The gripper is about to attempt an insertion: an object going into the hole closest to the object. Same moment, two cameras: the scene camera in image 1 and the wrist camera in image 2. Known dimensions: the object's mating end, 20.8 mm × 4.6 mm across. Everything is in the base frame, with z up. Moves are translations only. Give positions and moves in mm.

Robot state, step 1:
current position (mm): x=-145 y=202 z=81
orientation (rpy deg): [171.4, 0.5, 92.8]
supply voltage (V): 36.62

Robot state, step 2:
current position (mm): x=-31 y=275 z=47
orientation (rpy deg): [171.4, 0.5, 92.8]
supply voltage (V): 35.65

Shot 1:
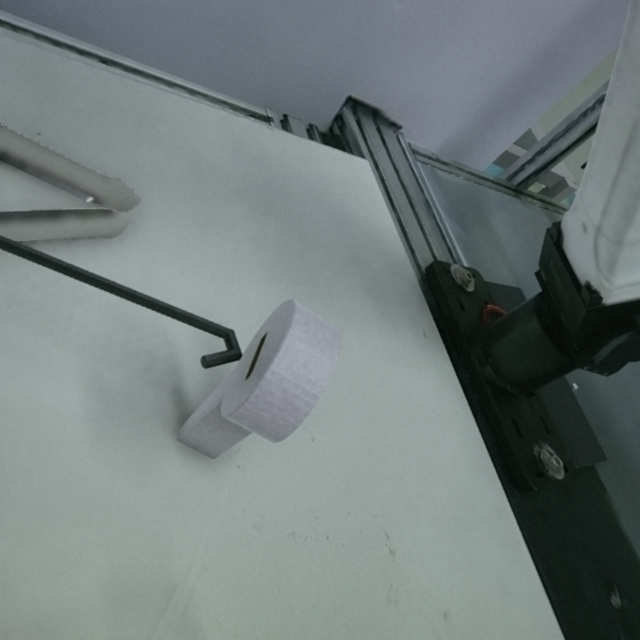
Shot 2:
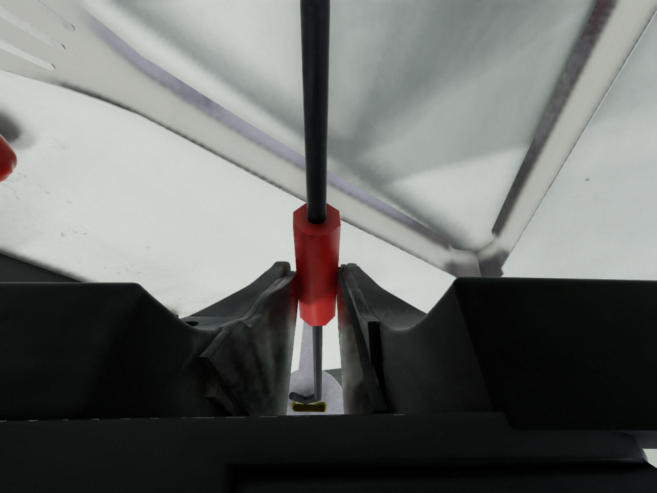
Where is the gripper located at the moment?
x=-31 y=275 z=47
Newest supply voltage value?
35.65 V
